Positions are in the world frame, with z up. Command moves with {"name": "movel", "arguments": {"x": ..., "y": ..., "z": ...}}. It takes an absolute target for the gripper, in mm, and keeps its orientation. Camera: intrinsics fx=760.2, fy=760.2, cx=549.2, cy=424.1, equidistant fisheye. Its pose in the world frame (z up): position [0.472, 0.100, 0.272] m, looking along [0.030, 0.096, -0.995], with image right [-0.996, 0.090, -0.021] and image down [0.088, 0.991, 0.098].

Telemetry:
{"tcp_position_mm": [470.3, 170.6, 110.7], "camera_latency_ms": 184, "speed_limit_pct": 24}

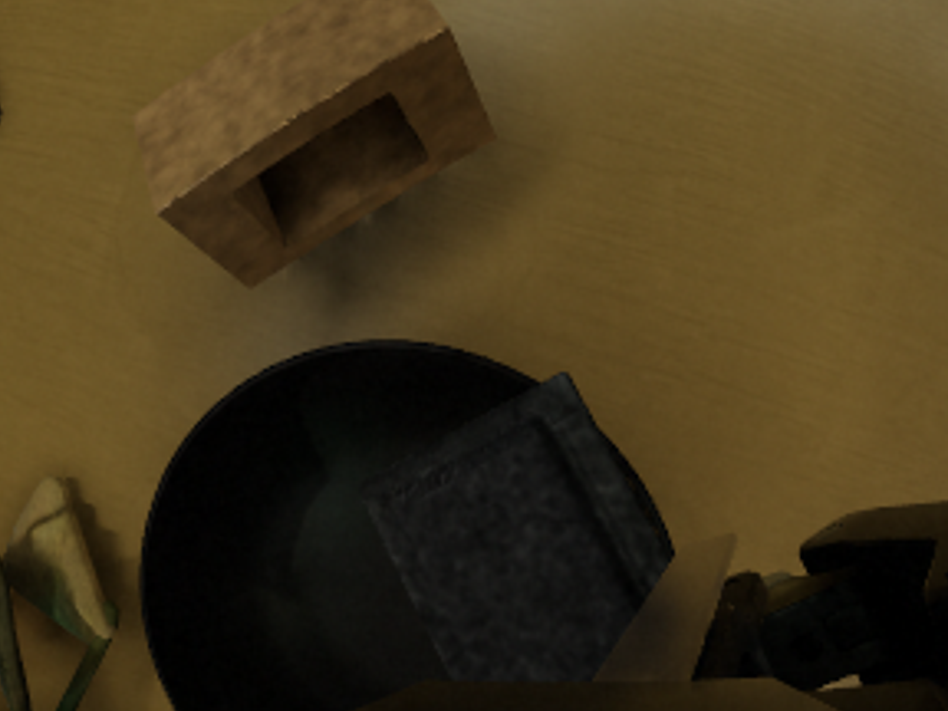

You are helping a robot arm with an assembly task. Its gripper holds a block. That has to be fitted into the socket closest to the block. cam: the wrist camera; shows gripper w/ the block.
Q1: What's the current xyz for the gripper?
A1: [470.3, 170.6, 110.7]
